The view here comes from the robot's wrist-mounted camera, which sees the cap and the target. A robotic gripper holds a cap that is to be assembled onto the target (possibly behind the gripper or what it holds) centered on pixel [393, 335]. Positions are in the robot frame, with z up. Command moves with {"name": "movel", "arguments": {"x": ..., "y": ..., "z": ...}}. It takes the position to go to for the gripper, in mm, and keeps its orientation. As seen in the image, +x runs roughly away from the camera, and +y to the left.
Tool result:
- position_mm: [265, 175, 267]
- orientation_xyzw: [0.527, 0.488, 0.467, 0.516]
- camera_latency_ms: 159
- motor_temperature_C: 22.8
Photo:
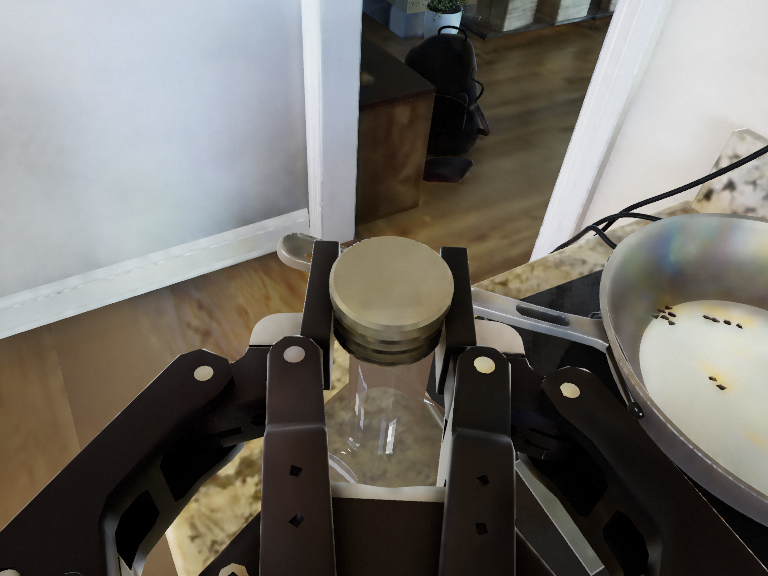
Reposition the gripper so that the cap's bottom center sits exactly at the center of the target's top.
{"name": "movel", "arguments": {"x": 268, "y": 172, "z": 256}}

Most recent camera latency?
159 ms
